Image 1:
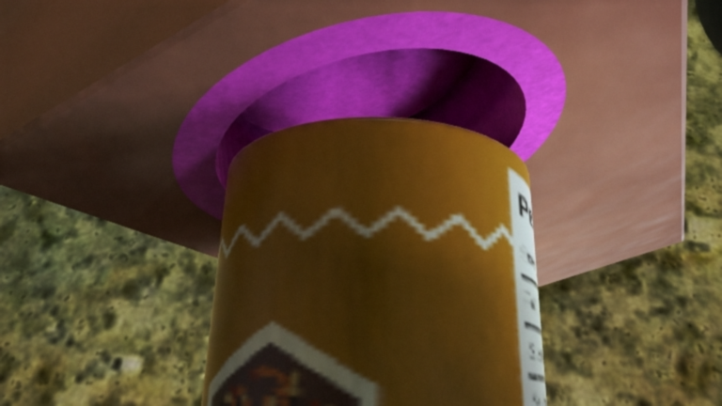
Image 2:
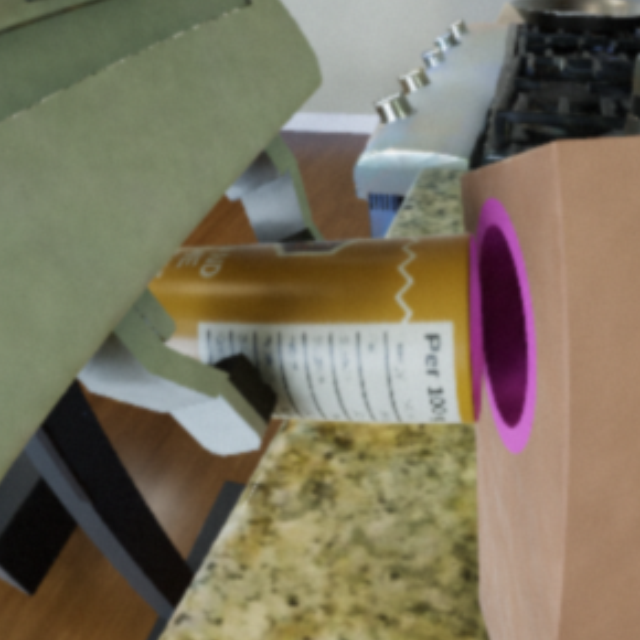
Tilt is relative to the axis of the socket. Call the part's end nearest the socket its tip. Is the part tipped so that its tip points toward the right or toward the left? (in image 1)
Its tip points toward the right.
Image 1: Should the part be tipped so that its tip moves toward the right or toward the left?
Its tip should move toward the left.
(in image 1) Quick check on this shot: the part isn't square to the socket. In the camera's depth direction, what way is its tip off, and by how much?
Toward the camera, 4°
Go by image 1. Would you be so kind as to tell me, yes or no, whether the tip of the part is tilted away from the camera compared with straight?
No
